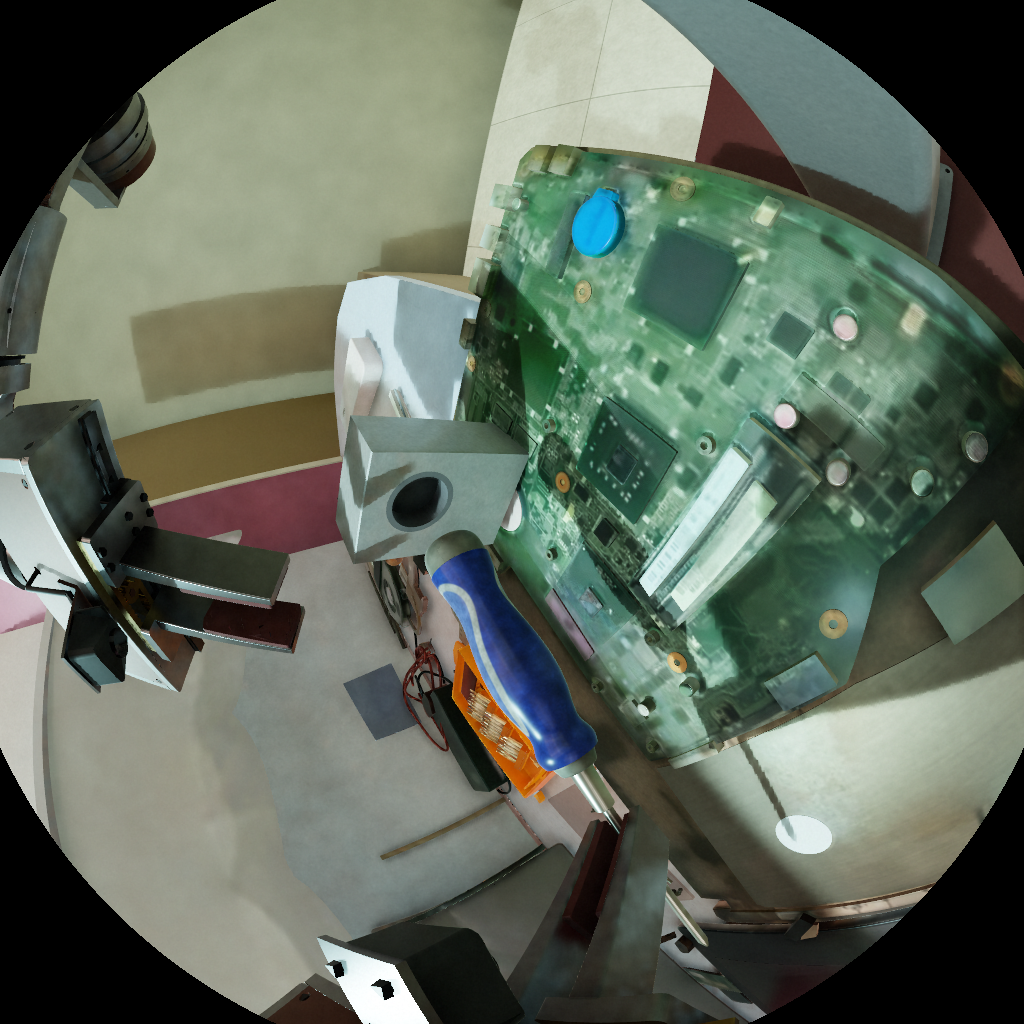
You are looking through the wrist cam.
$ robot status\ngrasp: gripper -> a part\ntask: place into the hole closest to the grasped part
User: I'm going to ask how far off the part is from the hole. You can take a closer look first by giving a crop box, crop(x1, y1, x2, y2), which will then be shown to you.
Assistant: crop(310, 380, 650, 720)
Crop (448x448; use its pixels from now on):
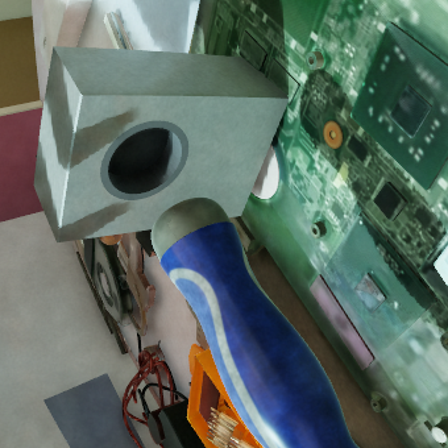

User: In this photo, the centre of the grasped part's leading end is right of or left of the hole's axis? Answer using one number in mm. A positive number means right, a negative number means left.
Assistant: -0.1

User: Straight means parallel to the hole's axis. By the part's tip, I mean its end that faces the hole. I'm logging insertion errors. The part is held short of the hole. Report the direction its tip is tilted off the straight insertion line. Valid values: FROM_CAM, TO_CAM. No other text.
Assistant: TO_CAM

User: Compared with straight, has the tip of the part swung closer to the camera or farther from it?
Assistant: closer

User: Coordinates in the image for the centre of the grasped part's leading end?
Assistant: (178, 210)

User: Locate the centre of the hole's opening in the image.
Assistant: (145, 162)

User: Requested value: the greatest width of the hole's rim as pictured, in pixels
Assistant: 81 px

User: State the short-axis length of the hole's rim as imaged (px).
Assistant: 57 px

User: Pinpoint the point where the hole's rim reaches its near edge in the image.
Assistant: (128, 136)

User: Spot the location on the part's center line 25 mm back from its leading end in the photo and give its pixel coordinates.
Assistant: (220, 286)

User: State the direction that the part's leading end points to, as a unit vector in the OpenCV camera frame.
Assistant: [-0.50, -0.78, 0.39]

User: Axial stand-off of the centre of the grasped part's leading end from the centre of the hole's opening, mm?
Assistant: 23.4 mm

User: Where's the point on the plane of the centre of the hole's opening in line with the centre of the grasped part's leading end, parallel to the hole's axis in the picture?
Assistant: (145, 162)

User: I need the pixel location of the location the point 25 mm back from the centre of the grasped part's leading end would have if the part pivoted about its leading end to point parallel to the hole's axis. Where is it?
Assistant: (223, 272)
